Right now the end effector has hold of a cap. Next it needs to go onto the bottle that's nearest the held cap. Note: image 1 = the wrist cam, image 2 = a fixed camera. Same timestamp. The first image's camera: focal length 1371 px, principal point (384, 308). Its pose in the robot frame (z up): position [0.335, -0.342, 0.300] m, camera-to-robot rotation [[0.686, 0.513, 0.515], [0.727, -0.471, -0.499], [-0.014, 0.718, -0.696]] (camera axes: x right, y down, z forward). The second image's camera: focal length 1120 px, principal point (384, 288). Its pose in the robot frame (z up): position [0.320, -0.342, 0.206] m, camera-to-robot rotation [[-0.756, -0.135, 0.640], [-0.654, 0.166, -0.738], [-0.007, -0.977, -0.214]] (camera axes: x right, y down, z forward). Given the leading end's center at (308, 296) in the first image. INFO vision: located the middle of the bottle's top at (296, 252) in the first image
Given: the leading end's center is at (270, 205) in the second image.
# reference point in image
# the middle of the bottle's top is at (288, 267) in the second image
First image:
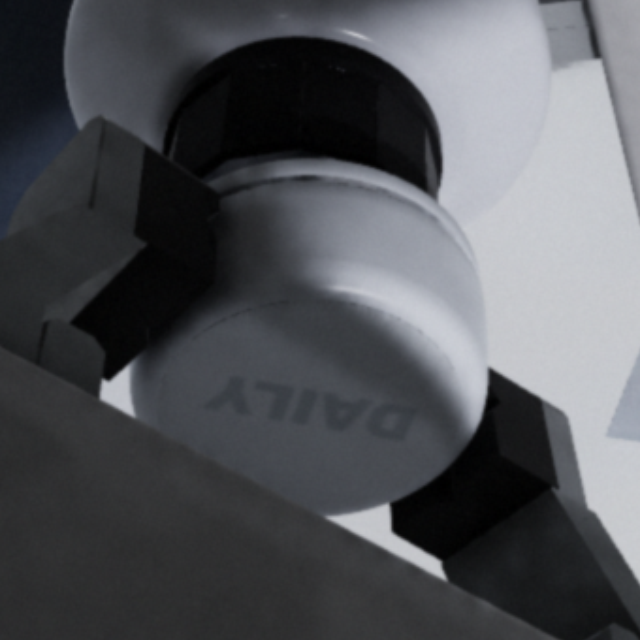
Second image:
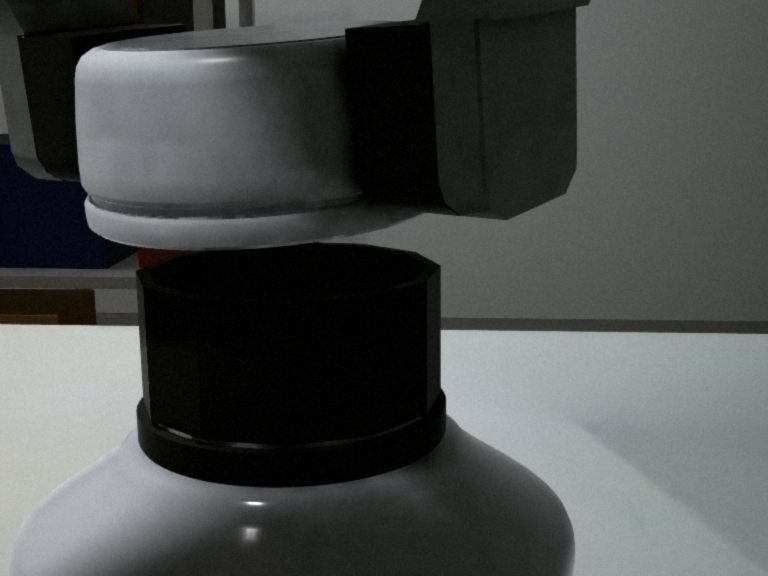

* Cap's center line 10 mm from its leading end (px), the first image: (309, 356)
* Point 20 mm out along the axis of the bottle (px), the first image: (286, 377)
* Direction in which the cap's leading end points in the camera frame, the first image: [-0.05, -0.67, 0.74]
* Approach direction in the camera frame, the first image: [0.01, -0.72, 0.70]
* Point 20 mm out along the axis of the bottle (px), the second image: (284, 89)
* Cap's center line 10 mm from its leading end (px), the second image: (262, 116)
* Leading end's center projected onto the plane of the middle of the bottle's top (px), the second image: (272, 267)
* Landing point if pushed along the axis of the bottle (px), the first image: (311, 254)

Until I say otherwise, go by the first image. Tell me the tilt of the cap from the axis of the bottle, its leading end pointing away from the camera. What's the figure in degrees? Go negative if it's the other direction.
4

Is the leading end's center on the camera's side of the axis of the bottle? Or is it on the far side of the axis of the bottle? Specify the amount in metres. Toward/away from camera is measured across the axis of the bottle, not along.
0.0001 m to the far side

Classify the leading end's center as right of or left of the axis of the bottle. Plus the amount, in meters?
0.0018 m right

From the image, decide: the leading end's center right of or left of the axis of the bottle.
Right
